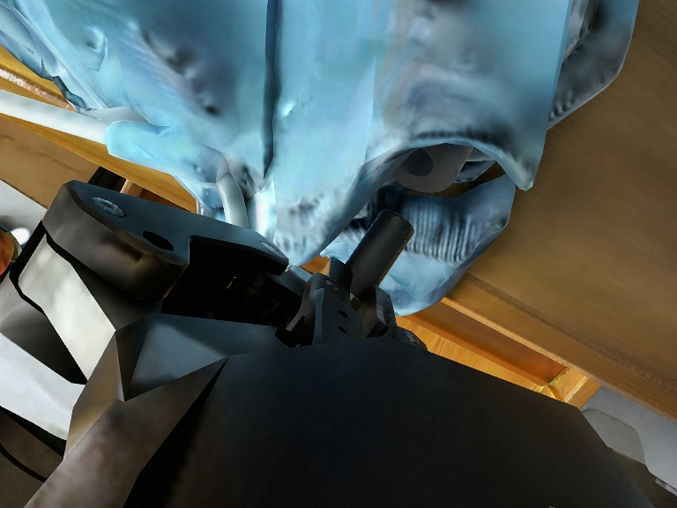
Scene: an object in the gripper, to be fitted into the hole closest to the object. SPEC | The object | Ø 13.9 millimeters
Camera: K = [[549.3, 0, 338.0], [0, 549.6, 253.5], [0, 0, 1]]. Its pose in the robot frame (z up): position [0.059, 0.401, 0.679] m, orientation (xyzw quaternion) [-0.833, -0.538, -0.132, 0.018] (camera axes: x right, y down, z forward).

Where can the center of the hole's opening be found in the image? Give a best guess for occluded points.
(414, 160)

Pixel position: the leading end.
(398, 220)

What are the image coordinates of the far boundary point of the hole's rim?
(407, 172)

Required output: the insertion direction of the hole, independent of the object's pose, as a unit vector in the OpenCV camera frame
[0.49, -0.74, 0.46]

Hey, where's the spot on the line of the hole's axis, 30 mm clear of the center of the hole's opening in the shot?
(377, 217)

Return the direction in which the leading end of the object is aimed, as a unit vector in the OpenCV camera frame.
[0.56, -0.80, 0.21]

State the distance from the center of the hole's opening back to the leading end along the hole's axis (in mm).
28

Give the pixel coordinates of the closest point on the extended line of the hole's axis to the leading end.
(379, 213)

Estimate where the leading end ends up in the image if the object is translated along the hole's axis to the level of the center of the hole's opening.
(431, 166)

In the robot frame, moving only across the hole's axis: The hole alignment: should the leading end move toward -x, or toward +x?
-x

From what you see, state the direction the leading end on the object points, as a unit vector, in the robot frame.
[-0.47, 0.87, -0.15]

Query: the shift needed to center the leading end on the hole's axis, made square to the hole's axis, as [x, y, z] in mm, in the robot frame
[-4.2, -4.1, -4.3]

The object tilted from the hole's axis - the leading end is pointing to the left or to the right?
right

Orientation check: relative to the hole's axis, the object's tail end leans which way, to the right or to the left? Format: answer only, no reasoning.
left

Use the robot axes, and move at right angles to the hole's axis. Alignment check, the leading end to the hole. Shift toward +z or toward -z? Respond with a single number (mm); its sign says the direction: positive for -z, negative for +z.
4

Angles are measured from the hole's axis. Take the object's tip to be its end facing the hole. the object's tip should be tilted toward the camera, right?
no

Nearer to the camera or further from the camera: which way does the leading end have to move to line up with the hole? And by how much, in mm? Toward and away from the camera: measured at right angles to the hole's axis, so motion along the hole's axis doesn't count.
3 mm further

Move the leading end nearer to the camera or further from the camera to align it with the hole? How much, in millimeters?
3 mm further

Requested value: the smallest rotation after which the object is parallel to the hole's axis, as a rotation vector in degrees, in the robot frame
[-13, -8, -3]

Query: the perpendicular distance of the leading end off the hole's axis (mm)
7
